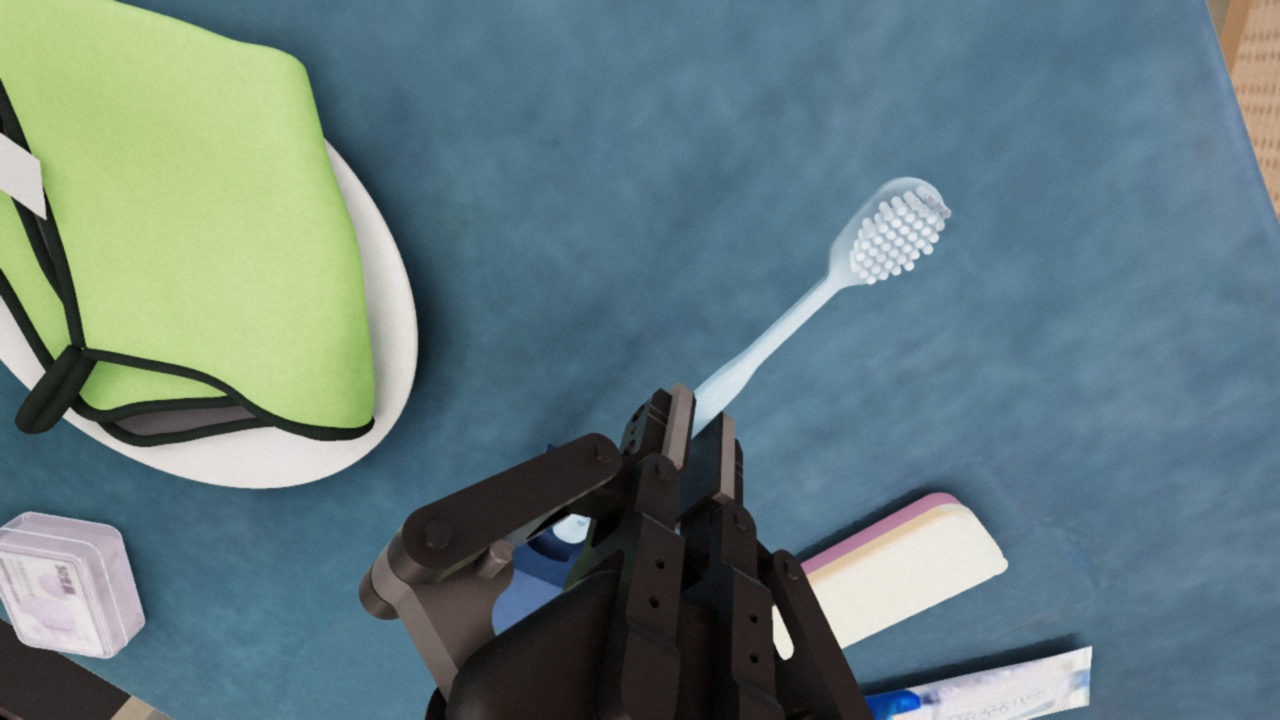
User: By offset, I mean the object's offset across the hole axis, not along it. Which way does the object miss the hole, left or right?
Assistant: right

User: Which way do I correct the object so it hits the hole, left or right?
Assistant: left

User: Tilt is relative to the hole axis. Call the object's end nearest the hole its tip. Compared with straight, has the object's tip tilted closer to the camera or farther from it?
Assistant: Farther from the camera.

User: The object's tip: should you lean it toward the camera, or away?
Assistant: toward

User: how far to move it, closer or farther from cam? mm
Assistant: closer, 5.8 mm

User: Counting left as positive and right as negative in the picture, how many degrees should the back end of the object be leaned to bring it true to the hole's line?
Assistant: 14°

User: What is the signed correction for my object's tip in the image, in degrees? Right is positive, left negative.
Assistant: 14°

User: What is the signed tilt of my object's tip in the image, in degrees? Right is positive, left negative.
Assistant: -14°
